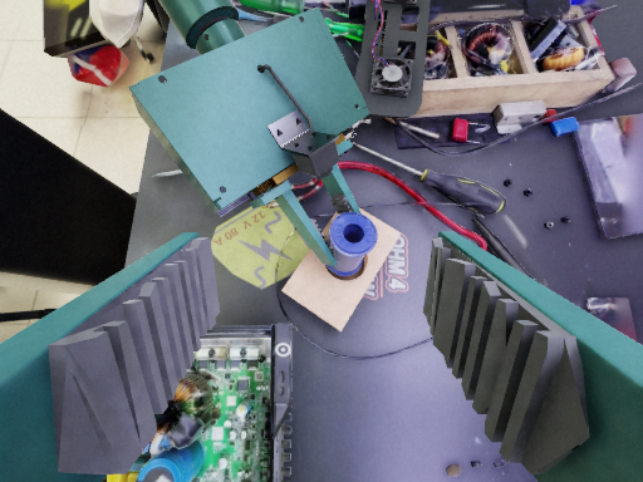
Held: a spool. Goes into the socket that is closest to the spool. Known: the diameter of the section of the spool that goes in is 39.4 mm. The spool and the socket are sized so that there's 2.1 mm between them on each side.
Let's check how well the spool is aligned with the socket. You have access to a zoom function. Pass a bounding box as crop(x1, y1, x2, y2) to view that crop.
crop(290, 180, 420, 310)
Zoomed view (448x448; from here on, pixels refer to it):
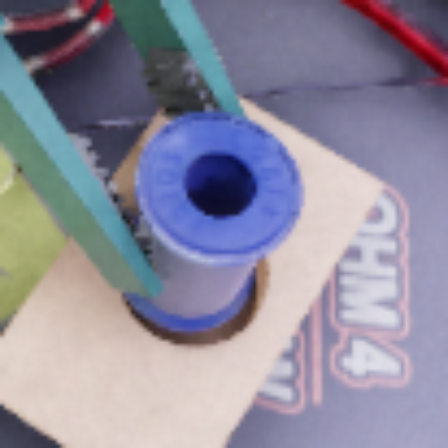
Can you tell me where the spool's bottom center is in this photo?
(185, 265)
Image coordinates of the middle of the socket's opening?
(193, 271)
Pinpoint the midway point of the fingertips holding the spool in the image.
(194, 235)
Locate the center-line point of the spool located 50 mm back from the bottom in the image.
(220, 190)
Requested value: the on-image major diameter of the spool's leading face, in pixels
139 px
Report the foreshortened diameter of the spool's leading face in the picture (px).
127 px
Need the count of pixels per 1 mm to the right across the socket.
3.5
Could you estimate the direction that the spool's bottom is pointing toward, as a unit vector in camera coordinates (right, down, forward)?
[-0.09, 0.41, 0.91]
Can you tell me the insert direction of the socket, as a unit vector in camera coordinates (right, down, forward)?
[0.00, 0.27, 0.96]
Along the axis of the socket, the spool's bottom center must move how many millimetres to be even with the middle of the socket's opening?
Hard to tell when looking along the axis: probably 0 to 21 mm. A side view would help.
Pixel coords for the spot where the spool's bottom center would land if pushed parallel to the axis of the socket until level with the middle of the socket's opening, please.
(184, 269)
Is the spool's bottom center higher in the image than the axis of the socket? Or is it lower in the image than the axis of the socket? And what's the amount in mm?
Higher, 0.7 mm
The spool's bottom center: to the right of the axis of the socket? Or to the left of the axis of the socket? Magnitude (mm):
Left, 2.6 mm
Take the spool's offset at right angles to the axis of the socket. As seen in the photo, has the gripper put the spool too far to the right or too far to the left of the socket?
It has put it too far to the left.
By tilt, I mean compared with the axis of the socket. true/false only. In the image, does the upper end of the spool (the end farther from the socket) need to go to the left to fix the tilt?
true
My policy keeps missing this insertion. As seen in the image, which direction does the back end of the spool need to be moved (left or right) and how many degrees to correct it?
Left, 5 degrees
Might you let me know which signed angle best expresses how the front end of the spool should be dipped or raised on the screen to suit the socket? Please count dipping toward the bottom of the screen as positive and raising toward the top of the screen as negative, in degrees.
-9°
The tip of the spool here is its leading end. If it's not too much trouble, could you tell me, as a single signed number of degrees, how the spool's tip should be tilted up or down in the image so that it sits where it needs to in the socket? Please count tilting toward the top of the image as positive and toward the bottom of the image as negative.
+9°
